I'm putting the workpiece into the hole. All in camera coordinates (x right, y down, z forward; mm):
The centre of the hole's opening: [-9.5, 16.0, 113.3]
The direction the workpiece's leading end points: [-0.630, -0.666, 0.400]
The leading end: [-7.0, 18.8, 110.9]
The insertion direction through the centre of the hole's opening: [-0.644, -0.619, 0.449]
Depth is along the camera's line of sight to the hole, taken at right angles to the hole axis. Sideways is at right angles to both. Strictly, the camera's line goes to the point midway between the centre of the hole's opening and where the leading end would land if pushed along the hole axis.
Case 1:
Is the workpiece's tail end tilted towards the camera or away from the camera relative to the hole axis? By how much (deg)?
3 deg away
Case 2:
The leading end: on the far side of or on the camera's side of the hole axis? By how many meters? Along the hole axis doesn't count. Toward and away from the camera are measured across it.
0.000 m
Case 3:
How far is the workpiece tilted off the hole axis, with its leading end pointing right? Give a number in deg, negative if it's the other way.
+2
